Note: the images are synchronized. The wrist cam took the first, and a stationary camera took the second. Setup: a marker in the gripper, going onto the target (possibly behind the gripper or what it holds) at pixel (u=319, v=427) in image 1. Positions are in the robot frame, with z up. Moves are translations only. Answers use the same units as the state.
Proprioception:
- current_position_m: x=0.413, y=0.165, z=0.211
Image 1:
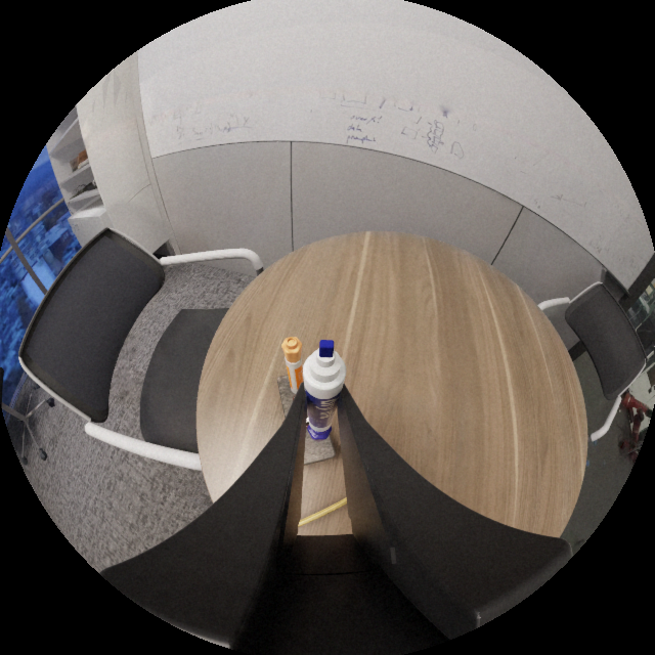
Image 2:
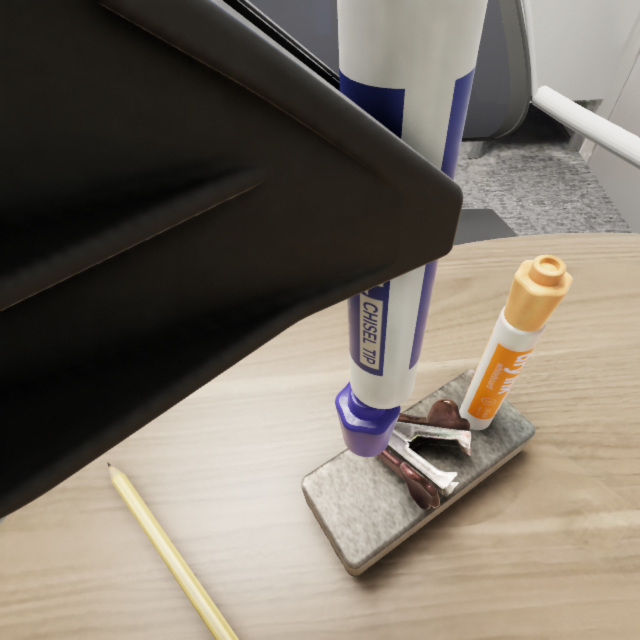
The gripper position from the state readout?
x=0.413, y=0.165, z=0.211
